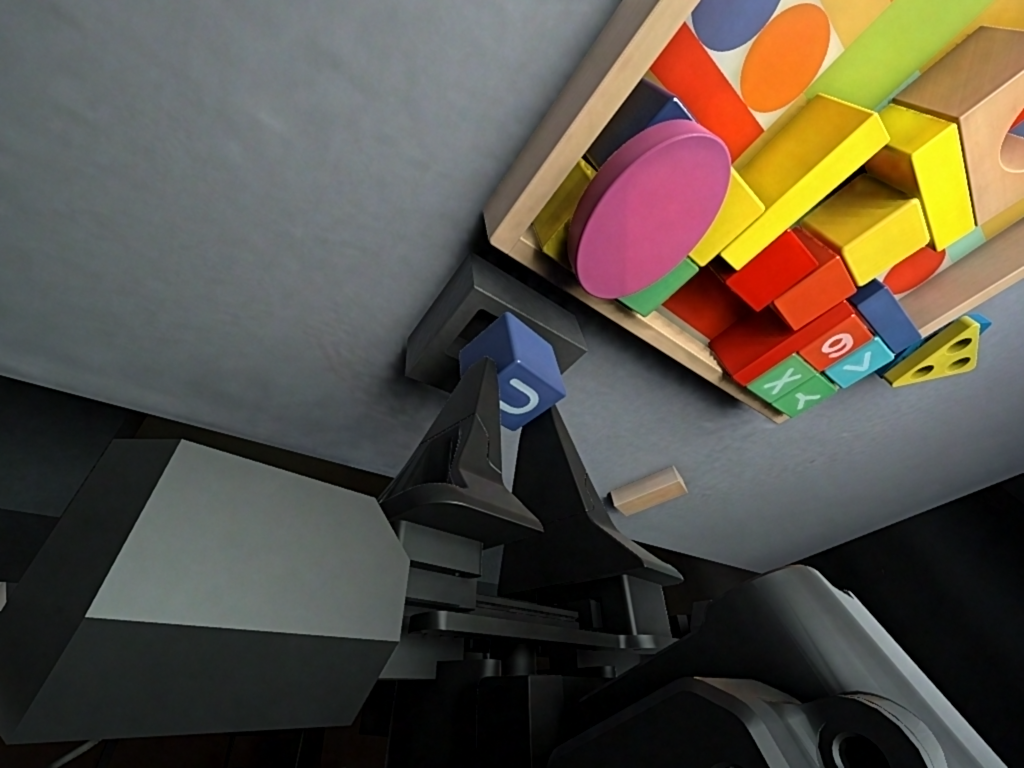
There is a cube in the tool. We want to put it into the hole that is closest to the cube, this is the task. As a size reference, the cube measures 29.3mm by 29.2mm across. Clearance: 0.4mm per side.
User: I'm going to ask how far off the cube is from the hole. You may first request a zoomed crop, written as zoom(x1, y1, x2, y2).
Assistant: zoom(440, 240, 630, 430)
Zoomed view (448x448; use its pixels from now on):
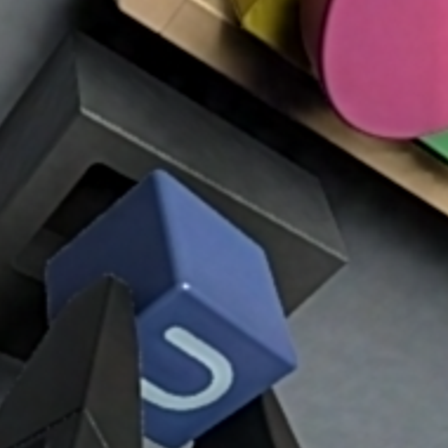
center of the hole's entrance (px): (115, 247)

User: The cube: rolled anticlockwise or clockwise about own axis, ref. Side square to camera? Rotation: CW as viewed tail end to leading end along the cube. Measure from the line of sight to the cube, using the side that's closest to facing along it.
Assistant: anticlockwise

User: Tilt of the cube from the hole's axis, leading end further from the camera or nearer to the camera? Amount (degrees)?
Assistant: 0°
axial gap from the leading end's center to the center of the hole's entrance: 13.2 mm
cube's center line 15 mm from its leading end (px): (166, 315)
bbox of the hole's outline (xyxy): [8, 159, 221, 321]
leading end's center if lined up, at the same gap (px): (121, 293)

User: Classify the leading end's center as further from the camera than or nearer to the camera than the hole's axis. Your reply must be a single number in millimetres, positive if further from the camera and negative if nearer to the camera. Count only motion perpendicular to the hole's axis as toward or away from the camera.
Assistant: -7.5

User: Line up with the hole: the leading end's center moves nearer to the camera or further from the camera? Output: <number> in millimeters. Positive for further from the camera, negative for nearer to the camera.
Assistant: +7.5
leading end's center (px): (155, 257)
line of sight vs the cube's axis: 42°
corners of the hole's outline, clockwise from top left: (95, 159), (221, 227), (131, 321), (8, 266)

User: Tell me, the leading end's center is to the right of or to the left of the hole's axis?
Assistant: right
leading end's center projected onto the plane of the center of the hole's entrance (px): (146, 211)

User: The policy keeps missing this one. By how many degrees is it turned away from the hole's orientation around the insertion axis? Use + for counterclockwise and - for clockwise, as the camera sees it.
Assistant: -9°

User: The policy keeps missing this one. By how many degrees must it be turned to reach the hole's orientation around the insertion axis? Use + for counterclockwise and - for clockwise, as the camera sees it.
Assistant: 9°
